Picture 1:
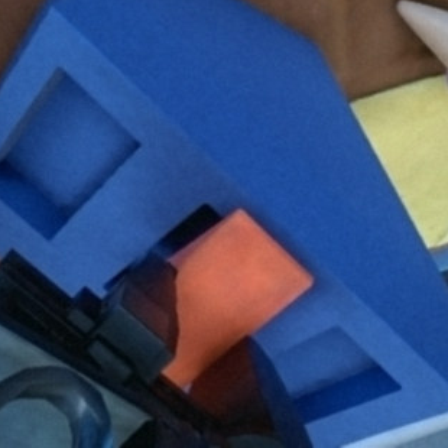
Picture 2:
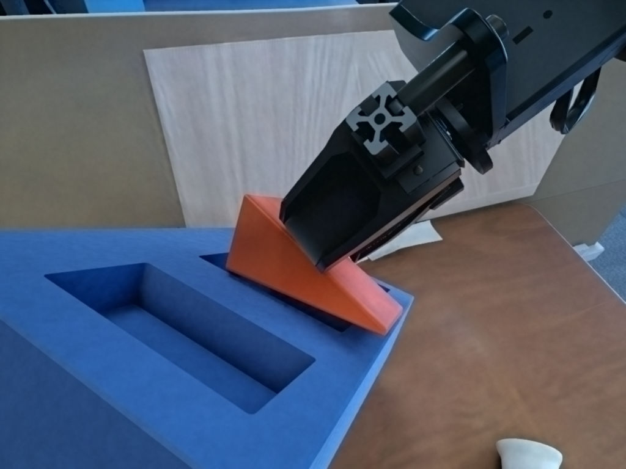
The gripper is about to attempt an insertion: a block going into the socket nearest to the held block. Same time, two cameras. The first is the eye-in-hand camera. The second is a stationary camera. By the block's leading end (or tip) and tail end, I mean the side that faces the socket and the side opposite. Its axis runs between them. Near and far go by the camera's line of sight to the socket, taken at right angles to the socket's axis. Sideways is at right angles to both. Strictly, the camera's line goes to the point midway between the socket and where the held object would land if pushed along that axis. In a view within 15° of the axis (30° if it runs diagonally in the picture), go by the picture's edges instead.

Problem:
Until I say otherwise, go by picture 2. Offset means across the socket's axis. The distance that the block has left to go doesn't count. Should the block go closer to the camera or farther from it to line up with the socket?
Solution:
Farther

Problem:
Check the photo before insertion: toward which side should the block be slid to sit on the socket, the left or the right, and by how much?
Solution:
The left, 11 mm

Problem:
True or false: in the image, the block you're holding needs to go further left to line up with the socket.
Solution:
True

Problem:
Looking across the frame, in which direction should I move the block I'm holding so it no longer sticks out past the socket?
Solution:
To the left.

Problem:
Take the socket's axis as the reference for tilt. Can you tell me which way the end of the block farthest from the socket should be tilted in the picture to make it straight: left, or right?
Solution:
Right

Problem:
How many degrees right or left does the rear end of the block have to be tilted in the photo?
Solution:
4.5° right.
